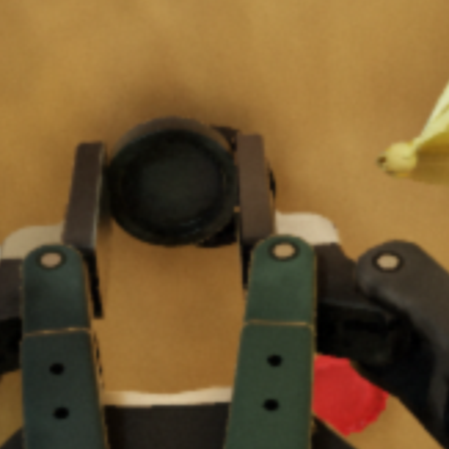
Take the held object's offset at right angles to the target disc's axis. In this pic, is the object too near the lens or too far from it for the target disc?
Too near
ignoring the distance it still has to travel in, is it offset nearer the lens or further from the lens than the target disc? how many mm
nearer the lens, 8.0 mm
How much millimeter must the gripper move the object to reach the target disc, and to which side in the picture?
9.0 mm to the right
